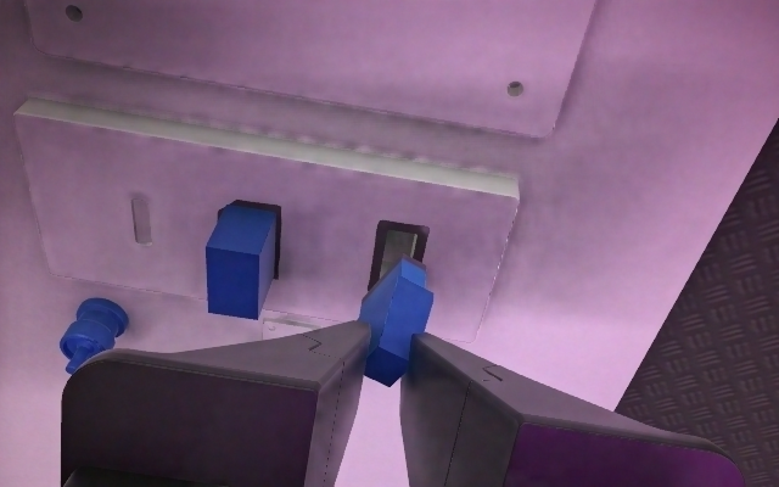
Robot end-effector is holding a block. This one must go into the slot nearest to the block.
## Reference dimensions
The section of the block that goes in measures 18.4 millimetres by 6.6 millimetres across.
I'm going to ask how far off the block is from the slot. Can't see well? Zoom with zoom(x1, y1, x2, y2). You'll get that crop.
zoom(310, 160, 530, 380)
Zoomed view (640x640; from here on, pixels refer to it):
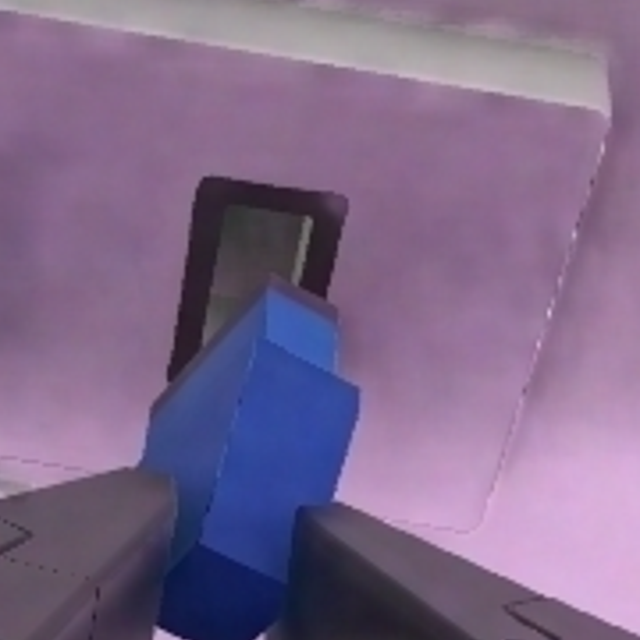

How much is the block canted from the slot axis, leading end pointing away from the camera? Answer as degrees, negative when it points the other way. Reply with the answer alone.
-1

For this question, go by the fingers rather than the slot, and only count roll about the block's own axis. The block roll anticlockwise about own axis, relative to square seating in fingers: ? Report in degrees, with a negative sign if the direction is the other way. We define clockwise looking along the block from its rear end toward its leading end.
-23

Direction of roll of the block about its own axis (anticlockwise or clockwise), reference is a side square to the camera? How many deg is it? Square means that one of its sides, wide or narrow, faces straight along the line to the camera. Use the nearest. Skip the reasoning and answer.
28 deg clockwise

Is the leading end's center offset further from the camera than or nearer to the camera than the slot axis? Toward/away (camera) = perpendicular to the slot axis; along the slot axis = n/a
nearer

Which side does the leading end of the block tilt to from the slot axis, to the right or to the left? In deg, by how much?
1 deg left

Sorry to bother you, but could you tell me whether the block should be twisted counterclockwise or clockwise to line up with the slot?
Counterclockwise

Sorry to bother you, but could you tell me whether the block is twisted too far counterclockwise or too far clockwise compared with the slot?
Clockwise

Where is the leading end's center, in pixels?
[242, 358]

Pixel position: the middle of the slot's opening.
[253, 297]

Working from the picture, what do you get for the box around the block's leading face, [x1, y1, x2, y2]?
[150, 270, 339, 439]

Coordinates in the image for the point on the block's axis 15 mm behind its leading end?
[227, 492]

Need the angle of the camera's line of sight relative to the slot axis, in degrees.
40

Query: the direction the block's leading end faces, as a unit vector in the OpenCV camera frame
[0.08, -0.64, 0.77]

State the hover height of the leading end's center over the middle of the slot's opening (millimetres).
9.8

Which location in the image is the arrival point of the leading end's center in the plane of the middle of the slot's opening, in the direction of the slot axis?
[252, 281]
